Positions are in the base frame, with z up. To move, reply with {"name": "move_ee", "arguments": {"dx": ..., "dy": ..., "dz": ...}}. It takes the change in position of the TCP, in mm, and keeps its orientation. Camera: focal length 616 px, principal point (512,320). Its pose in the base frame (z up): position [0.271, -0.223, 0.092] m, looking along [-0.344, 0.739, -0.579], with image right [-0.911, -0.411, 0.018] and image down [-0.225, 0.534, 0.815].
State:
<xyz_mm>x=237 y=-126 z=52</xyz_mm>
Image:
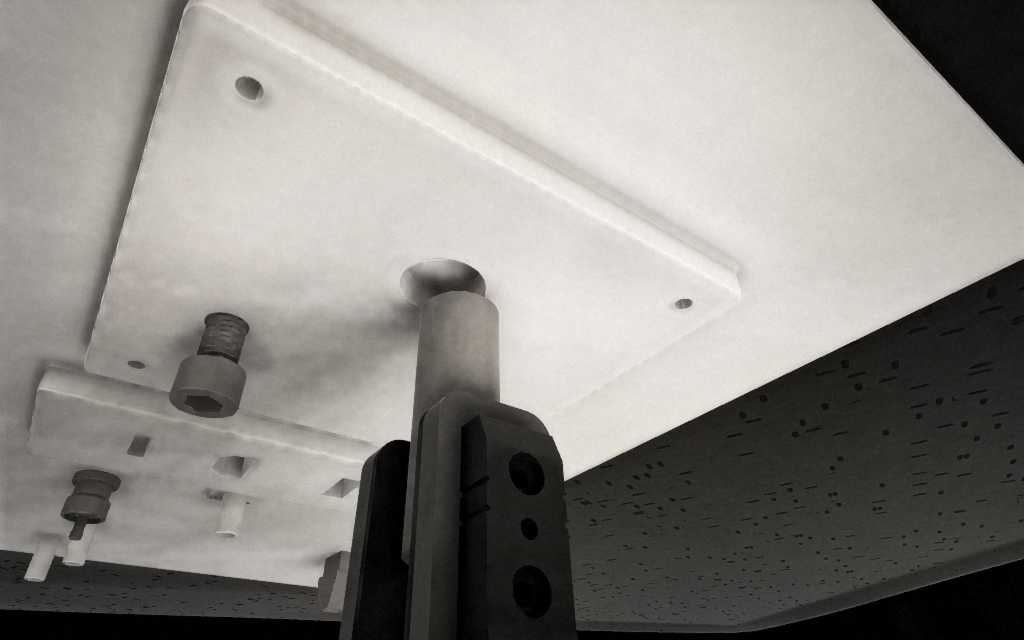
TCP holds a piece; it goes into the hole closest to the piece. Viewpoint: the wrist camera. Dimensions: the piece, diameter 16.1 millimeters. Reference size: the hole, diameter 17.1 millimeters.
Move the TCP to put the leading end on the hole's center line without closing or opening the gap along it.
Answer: {"name": "move_ee", "arguments": {"dx": 5, "dy": -3, "dz": 0}}
